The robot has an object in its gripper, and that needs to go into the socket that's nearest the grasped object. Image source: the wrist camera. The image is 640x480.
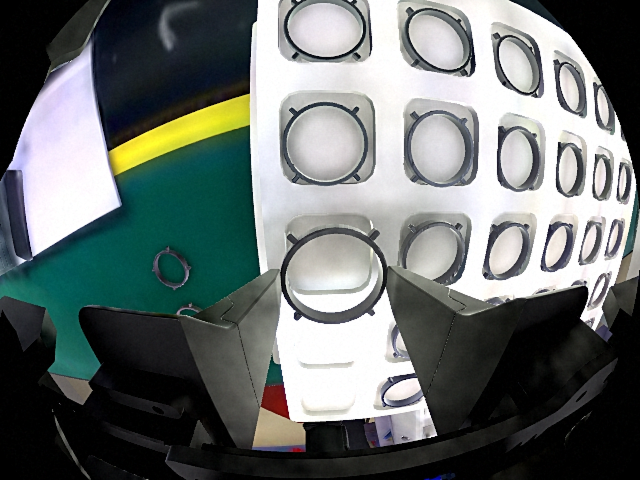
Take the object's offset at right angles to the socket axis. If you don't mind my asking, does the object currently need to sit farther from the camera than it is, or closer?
farther
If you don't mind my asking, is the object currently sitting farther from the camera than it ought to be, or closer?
closer
